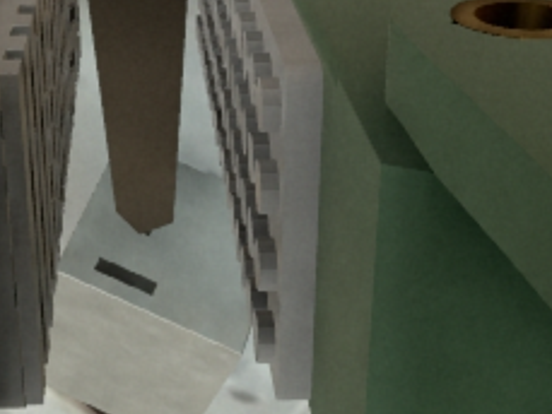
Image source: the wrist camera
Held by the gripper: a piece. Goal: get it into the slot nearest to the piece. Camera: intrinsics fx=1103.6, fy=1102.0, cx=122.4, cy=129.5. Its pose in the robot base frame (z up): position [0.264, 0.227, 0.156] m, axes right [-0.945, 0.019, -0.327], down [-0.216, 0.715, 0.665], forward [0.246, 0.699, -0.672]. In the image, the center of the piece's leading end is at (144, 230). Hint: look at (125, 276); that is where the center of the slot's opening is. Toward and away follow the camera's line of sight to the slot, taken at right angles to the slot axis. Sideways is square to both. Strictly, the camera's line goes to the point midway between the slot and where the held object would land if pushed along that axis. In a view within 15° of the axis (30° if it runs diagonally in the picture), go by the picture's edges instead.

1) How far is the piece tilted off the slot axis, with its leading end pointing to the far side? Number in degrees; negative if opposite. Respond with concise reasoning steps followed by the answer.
Leading end at (144, 230)
50 mm back along its center line: (138, 77)
If it were straight, that would be at (230, 38)
The difference has a component of 59.7 px to the near side
At about 4.77 px/mm, that's 59.7 / 4.77 = 12.5 mm
Its rear end leans asin(12.5 / 50) = 14° that way, so its leading end points to the far side
Final answer: 14

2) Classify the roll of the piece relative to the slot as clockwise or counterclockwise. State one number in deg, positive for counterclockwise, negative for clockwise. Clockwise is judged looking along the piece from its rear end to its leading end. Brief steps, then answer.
Across its leading end, its midline runs from (136, 231) to (152, 229)
Matched to the slot, that would run from (136, 228) to (151, 232)
So it's rolled about 25° counterclockwise
Final answer: 25

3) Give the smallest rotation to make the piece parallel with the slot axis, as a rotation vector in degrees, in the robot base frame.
[14, -4, -11]

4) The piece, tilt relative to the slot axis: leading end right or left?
right

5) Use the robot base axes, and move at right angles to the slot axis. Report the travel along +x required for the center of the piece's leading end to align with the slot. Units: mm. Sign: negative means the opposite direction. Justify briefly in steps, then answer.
Move right ≈ 0.4 mm, along [-0.96, 0.27, 0.01]
Move to the far side ≈ 0.7 mm, along [-0.01, 0.00, -1.00]
x: 0.4 × -0.96 + 0.7 × -0.01 = -0.4 mm
Final answer: -0.4

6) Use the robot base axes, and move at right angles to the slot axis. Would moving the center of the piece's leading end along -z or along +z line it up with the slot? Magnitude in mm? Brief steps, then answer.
Move right ≈ 0.4 mm, along [-0.96, 0.27, 0.01]
Move to the far side ≈ 0.7 mm, along [-0.01, 0.00, -1.00]
z: 0.4 × 0.01 + 0.7 × -1.0 = -0.7 mm
Final answer: 0.7 mm -z
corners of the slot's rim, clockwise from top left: (99, 256), (157, 282), (152, 296), (93, 269)
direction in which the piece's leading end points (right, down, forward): [0.03, 0.51, 0.86]
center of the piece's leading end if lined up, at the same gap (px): (147, 228)
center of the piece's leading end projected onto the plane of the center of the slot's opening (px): (122, 278)
